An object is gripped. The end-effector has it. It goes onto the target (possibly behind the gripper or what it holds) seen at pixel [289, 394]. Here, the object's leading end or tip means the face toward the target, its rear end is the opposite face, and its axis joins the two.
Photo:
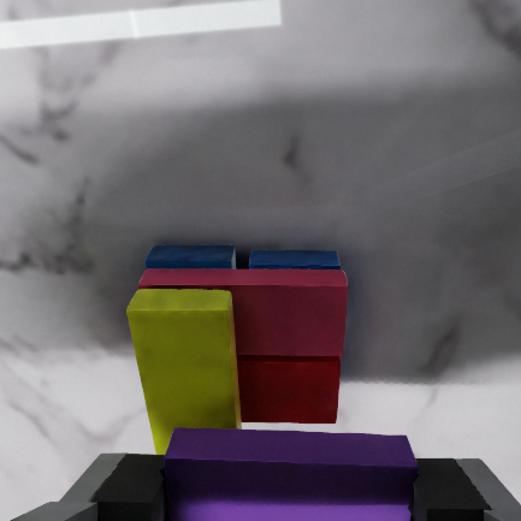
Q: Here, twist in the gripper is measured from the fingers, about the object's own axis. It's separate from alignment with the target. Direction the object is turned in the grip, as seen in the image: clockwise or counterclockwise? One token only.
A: clockwise

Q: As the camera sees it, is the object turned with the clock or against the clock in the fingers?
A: with

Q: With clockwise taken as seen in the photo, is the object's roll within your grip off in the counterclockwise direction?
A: No

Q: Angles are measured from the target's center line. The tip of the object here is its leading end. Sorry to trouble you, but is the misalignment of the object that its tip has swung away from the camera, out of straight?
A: Yes
